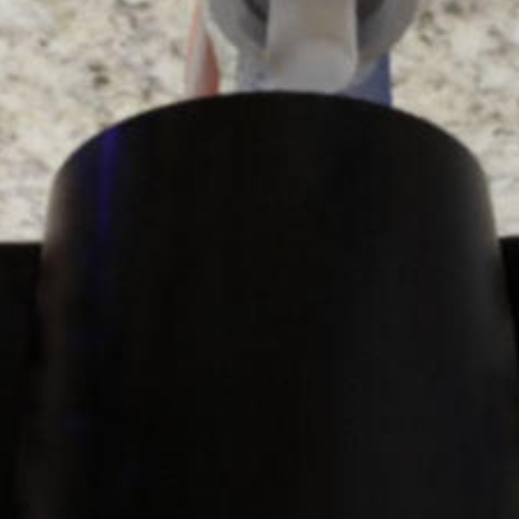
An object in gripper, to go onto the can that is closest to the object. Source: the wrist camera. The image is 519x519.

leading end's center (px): x=269, y=222
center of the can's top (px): x=311, y=70
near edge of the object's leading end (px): x=273, y=87
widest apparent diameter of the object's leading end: 440 px
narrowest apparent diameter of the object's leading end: 221 px
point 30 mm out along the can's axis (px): x=304, y=266
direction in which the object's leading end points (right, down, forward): [-0.01, -0.76, 0.65]
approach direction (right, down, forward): [0.07, -0.69, 0.72]
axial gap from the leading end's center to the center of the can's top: 22 mm
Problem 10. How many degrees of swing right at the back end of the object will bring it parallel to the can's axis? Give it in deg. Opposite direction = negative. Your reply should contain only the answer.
-4
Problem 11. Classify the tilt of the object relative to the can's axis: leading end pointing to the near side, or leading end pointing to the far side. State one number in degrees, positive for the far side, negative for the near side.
-6
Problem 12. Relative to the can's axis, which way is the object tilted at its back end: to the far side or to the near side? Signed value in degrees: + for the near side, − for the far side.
-6
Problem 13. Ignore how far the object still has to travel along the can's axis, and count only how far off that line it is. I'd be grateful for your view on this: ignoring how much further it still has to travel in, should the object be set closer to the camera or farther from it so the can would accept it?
closer
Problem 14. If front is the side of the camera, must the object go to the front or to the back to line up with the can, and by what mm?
To the front, 3 mm.
